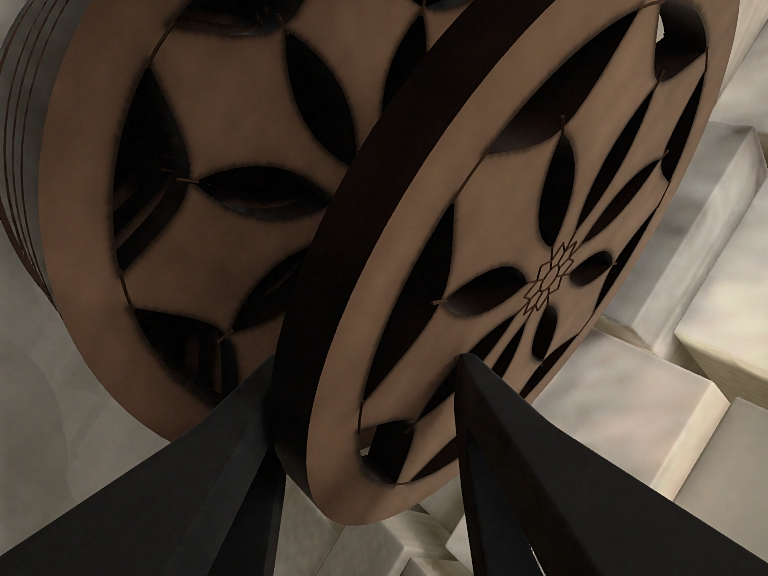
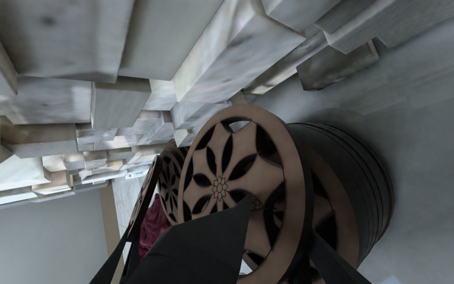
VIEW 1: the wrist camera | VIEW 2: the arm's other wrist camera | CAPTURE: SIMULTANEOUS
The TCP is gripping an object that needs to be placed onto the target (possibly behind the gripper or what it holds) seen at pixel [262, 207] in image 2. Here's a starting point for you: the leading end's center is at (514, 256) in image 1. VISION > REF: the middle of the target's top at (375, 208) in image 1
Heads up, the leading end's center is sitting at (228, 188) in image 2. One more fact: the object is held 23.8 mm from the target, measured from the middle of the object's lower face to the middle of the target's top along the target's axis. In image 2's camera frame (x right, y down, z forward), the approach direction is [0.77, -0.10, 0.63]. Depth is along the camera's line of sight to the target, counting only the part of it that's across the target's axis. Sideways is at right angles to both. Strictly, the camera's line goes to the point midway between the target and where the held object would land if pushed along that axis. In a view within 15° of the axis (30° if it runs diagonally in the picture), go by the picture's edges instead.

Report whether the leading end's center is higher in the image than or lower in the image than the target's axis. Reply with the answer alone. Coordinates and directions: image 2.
Higher
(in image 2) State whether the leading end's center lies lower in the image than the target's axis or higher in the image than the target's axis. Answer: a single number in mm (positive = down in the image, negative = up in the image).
-23
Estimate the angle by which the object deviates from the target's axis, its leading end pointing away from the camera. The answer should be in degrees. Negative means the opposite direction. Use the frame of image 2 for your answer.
+9.4
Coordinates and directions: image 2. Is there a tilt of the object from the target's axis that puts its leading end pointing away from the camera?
Yes
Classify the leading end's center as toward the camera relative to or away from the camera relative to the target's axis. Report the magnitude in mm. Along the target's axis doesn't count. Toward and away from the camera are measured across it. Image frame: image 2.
Away, 2 mm
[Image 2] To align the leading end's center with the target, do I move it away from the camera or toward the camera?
Toward
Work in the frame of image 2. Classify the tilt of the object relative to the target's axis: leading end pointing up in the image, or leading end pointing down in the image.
Down
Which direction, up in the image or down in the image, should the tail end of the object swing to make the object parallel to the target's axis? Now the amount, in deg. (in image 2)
Down, 16.3 degrees
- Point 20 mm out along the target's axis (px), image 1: (432, 231)
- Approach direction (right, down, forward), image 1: [-0.59, -0.34, 0.73]
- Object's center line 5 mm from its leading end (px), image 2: (224, 188)
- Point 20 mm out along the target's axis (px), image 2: (245, 216)
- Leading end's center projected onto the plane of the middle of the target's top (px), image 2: (249, 181)
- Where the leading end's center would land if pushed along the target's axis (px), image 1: (444, 228)
